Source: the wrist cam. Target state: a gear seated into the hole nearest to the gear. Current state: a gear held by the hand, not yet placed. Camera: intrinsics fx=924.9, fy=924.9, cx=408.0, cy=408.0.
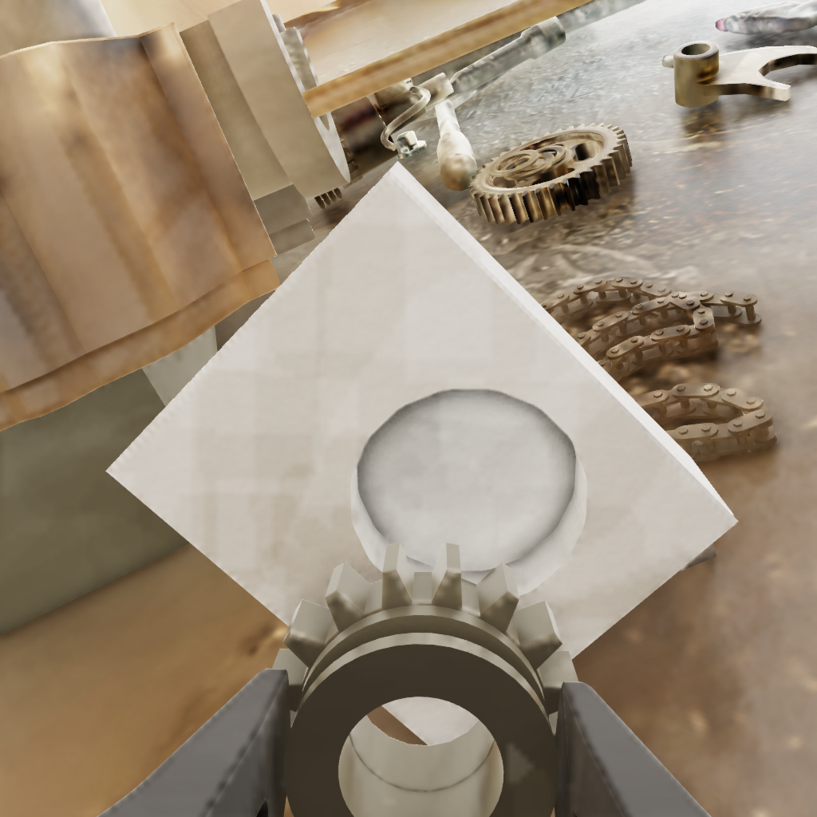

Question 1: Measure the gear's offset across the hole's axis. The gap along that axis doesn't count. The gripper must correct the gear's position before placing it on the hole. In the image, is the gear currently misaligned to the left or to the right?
To the left
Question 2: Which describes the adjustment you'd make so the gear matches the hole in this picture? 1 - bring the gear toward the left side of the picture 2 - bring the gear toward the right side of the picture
2
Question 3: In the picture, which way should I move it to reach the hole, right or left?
right
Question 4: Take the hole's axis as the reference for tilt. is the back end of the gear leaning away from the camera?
no
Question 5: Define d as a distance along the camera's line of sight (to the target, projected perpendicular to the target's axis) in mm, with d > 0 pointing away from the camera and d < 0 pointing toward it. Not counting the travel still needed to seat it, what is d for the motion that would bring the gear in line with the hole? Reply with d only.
-9.9
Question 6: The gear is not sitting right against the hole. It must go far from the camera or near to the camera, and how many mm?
Near to the camera, by 9.9 mm.
